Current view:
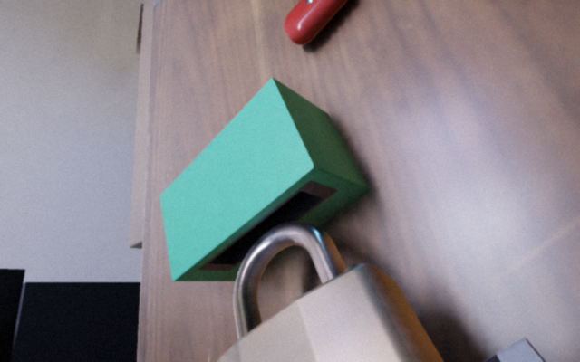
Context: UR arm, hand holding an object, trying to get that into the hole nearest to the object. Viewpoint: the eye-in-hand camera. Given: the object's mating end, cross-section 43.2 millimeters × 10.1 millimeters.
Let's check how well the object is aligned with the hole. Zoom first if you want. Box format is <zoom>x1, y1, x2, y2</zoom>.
<zoom>150, 112, 400, 362</zoom>
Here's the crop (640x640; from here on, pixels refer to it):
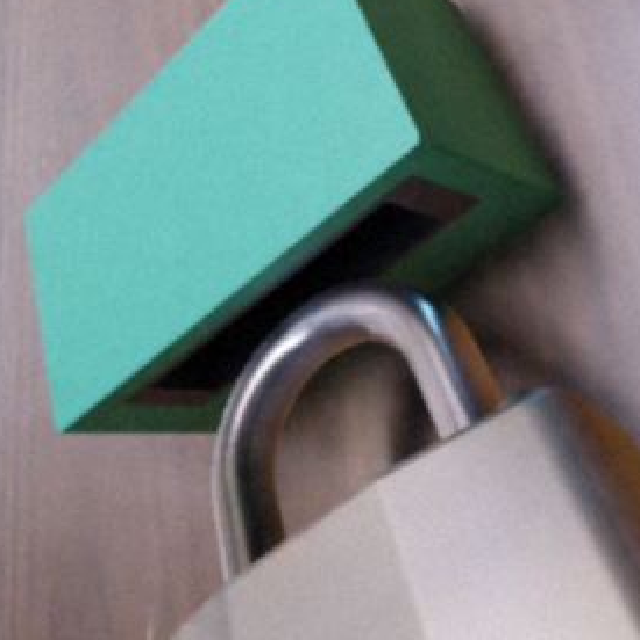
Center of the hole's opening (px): [289, 308]
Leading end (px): [305, 312]
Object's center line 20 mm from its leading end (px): [346, 448]
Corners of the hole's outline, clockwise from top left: [149, 387], [385, 201], [445, 220], [215, 390]
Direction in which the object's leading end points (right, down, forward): [-0.26, -0.61, 0.75]
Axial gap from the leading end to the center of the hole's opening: 2 mm
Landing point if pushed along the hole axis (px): [300, 297]
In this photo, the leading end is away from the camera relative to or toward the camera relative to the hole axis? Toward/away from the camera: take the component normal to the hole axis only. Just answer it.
Toward
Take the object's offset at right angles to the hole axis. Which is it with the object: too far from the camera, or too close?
Too close to the camera, 2 mm.
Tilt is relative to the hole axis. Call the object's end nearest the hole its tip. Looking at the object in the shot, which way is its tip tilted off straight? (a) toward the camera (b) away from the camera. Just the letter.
b
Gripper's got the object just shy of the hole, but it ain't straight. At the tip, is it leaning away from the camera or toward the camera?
Away
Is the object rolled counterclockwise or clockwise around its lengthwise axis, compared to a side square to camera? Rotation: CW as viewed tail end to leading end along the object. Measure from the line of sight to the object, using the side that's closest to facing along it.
Counterclockwise
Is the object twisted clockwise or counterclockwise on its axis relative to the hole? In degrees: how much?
Clockwise, 9°
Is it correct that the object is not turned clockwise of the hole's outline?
No
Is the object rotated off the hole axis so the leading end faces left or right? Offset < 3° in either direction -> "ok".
ok
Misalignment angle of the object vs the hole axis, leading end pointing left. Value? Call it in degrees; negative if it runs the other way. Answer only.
-1
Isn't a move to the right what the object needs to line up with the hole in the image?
No
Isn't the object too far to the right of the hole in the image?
Yes
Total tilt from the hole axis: 17°
